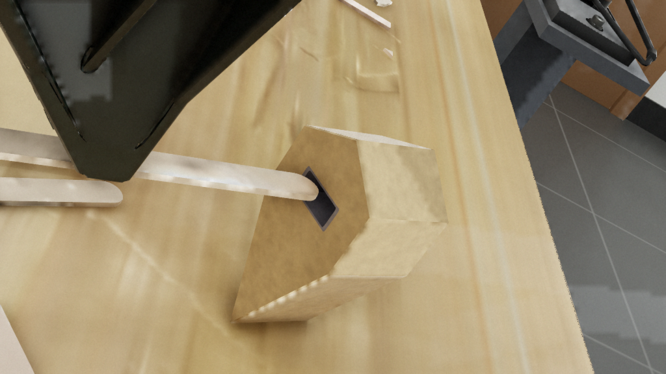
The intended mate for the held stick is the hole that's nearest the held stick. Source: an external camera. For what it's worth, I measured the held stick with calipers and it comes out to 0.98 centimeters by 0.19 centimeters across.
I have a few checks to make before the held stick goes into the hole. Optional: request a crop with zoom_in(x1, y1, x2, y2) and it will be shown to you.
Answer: zoom_in(220, 110, 400, 290)
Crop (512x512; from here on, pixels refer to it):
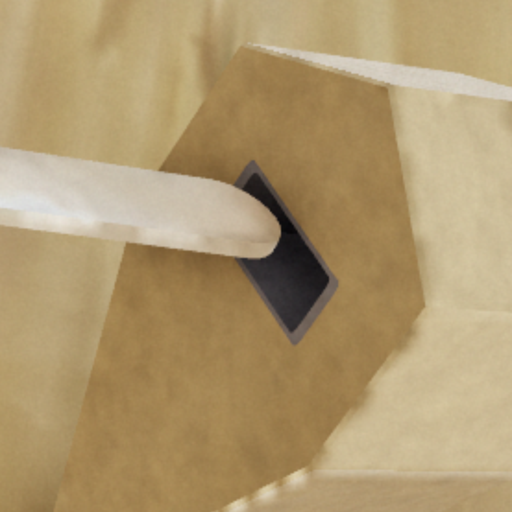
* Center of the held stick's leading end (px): (271, 224)
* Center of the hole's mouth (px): (273, 251)
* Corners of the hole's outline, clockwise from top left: (255, 169), (331, 280), (291, 335), (217, 224)
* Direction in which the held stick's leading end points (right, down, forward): [0.77, 0.12, 0.62]
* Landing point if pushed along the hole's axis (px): (295, 226)
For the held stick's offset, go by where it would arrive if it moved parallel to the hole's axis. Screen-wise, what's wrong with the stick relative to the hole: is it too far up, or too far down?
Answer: It's too far up on the screen.
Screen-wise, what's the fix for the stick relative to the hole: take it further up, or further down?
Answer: Take it further down on the screen.
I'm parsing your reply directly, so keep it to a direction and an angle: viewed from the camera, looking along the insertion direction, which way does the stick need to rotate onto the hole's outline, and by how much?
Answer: clockwise 5.5°
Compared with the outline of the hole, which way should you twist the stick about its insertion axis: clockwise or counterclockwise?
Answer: Twist it clockwise.
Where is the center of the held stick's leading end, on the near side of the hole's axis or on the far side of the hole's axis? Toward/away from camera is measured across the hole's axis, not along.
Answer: Near side
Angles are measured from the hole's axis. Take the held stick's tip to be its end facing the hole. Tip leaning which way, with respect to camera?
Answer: Toward the camera.
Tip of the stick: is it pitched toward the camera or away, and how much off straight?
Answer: Toward, 5.4°
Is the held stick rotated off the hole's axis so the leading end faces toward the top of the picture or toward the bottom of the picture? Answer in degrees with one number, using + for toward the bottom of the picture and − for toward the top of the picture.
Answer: 2.7
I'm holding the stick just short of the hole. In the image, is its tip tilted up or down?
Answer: Down
